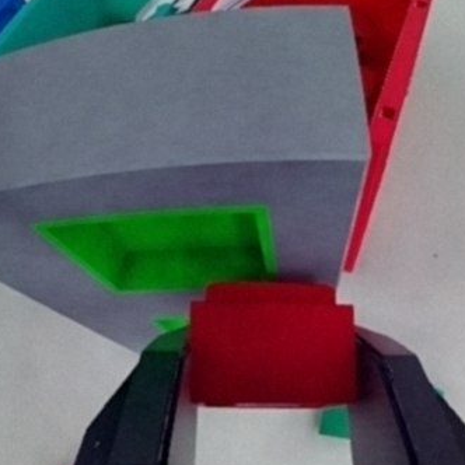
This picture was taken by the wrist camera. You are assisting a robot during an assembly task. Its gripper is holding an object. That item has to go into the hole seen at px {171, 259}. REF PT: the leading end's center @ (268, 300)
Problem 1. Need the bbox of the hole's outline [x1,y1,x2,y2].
[45, 212, 269, 290]
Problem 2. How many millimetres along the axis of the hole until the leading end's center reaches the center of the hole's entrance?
4.1 mm
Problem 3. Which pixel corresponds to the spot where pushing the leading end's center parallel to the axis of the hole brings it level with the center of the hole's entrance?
(268, 282)
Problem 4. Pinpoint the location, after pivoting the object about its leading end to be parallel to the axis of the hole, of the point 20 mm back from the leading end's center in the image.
(267, 391)
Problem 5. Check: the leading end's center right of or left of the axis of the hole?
right
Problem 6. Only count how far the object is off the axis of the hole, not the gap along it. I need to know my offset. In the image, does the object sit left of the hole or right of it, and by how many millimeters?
Right of it, 20.4 mm
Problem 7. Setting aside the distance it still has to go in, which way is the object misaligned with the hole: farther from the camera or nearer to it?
Farther
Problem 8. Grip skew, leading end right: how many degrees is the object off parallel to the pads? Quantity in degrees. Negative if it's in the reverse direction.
0
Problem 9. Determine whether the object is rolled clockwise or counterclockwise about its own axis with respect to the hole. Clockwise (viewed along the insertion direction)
clockwise
